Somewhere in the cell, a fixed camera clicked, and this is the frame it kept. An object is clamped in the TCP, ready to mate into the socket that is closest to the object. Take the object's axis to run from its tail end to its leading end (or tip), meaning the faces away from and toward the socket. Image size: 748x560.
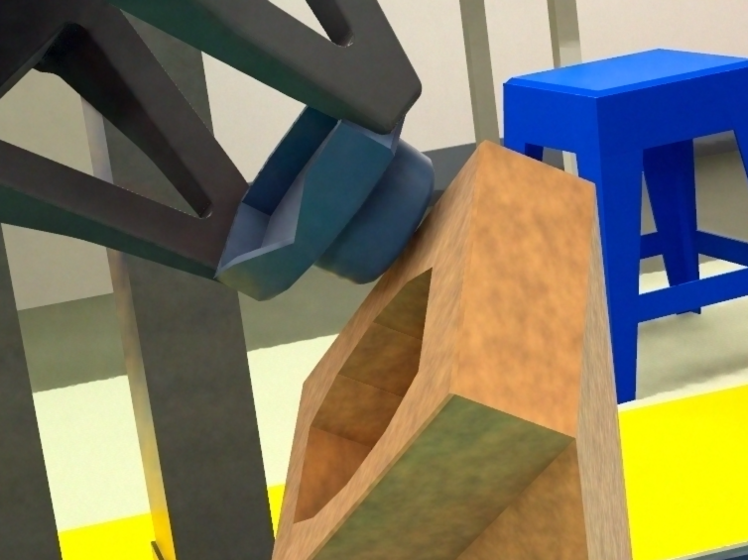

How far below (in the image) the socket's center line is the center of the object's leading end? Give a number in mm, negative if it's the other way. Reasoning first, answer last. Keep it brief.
Leading end at (399, 226), socket at (359, 400)
Gap along the axis ≈ 2.4 mm
Pushed straight in, it lands at (411, 231)
Its miss has a component of 177.0 px up in the image
Scale that way ≈ 5.57 px/mm
Offset = 177.0 / 5.57 = 31.8 mm
Answer: -31.8

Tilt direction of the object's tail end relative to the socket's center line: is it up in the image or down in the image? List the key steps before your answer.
Leading end at (399, 226)
20 mm back along its center line: (303, 174)
If it were straight, that would be at (297, 187)
The difference has a component of 13.4 px up in the image
At about 5.62 px/mm, that's 13.4 / 5.62 = 2.4 mm
Its tail end leans asin(2.4 / 20) = 7° that way, so its leading end points down in the image
Answer: Up

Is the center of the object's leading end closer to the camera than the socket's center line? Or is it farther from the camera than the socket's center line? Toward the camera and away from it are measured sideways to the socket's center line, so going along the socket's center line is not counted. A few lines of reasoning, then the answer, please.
Leading end at (399, 226), socket at (359, 400)
Gap along the axis ≈ 2.4 mm
Pushed straight in, it lands at (411, 231)
Its miss has a component of 11.1 px farther from the camera
Scale that way ≈ 1.41 px/mm
Offset = 11.1 / 1.41 = 7.9 mm
Answer: Farther

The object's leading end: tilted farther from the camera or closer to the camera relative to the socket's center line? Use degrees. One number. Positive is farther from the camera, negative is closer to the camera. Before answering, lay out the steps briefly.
Leading end at (399, 226)
20 mm back along its center line: (303, 174)
If it were straight, that would be at (297, 187)
The difference has a component of 0.2 px closer to the camera
At about 1.1 px/mm, that's 0.2 / 1.1 = 0.2 mm
Its tail end leans asin(0.2 / 20) = 1° that way, so its leading end points farther from the camera
Answer: 1

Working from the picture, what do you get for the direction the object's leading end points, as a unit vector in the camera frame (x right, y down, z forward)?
[0.86, 0.44, 0.27]

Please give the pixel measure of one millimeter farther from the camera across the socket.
1.5
